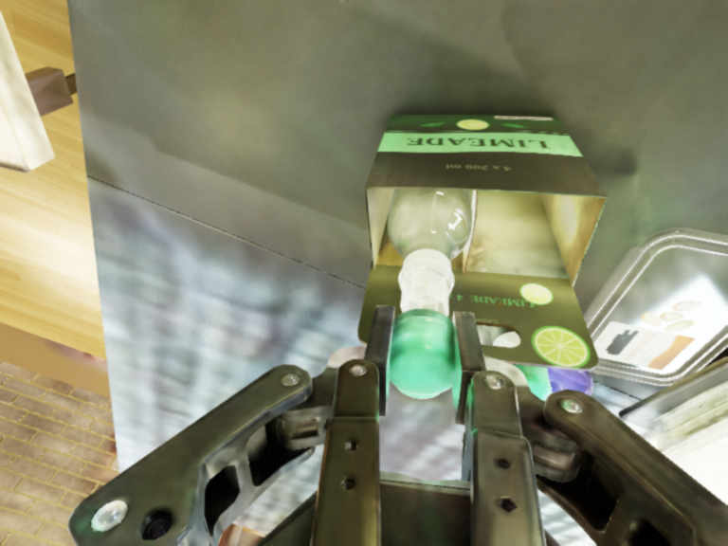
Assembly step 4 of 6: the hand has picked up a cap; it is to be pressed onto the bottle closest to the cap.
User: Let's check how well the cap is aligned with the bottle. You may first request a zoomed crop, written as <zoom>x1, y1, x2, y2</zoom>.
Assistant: <zoom>350, 210, 540, 400</zoom>
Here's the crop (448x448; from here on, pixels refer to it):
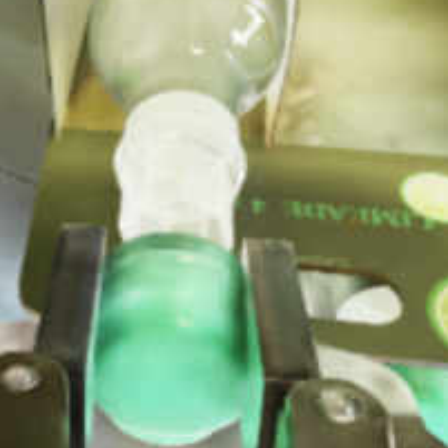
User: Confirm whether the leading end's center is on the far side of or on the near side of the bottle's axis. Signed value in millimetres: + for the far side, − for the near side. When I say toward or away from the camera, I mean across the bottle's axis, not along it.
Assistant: -5
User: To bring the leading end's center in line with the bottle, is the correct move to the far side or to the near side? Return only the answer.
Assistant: Far side
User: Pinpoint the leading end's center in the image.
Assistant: (172, 286)
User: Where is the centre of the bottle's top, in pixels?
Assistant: (175, 237)
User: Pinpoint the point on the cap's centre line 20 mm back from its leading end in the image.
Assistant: (167, 385)
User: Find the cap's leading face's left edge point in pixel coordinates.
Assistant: (96, 281)
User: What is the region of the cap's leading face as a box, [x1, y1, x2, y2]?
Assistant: [96, 230, 250, 336]
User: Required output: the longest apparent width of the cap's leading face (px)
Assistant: 154 px
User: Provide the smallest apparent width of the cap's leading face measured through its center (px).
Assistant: 105 px
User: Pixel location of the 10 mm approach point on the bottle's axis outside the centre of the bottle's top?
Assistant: (173, 278)
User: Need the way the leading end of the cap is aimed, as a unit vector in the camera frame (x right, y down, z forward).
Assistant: [0.15, -0.62, 0.77]
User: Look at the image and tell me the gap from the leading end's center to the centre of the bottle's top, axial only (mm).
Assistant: 17 mm
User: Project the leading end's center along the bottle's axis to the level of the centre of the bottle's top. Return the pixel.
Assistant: (176, 216)
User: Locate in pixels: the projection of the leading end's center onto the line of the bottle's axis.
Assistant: (172, 308)
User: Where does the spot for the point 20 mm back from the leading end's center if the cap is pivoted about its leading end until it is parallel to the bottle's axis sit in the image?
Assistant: (166, 387)
